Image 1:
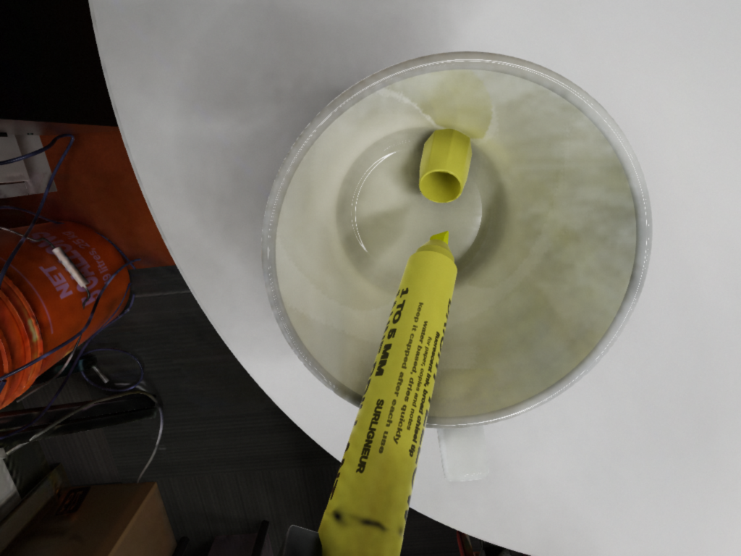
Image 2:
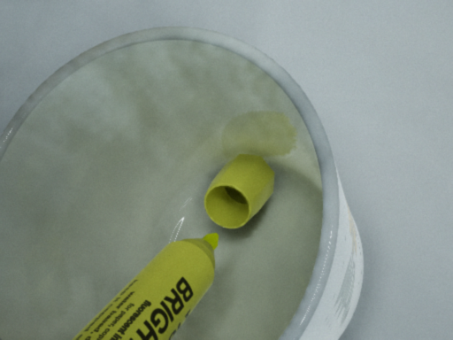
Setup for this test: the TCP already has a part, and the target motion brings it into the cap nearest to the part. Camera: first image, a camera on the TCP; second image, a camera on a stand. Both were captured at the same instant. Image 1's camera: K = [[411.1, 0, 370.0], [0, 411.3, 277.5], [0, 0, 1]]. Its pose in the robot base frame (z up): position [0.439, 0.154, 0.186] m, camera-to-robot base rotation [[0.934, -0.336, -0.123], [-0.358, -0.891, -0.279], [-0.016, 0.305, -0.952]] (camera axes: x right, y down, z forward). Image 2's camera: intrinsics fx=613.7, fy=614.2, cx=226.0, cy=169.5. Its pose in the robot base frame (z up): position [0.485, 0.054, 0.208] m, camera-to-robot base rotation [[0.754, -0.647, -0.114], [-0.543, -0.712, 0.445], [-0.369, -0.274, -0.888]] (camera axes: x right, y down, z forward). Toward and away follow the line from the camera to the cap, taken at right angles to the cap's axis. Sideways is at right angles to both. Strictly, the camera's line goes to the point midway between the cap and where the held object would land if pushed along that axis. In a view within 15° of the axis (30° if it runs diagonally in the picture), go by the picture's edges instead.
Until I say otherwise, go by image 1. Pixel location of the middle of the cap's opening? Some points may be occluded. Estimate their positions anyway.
(440, 187)

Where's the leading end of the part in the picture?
(442, 231)

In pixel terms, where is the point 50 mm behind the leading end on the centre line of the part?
(408, 363)

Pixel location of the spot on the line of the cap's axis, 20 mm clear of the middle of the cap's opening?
(432, 226)

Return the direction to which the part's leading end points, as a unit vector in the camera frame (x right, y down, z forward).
[0.29, -0.77, 0.56]

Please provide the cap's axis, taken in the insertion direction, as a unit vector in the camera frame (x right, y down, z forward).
[0.23, -0.80, 0.56]

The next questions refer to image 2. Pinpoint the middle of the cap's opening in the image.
(227, 206)

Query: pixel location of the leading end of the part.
(213, 237)

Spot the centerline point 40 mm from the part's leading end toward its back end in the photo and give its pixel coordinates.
(141, 320)

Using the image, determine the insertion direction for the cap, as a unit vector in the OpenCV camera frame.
[0.34, -0.39, 0.85]

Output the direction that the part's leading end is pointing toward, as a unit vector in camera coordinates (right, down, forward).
[0.40, -0.39, 0.83]

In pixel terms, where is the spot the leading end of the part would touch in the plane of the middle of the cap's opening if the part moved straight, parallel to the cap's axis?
(237, 204)

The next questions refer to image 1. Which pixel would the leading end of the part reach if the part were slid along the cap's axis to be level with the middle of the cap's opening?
(450, 189)

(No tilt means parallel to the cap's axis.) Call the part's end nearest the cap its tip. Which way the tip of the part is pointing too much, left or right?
It points too much to the right.

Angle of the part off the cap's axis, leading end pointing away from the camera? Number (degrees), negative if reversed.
+1

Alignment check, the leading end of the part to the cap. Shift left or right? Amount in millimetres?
Left, 3.7 mm

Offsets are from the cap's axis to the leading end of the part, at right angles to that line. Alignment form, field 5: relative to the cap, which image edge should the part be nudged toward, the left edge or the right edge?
Left edge

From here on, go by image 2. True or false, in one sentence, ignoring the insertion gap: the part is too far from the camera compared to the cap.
False, it is not too far from the camera.
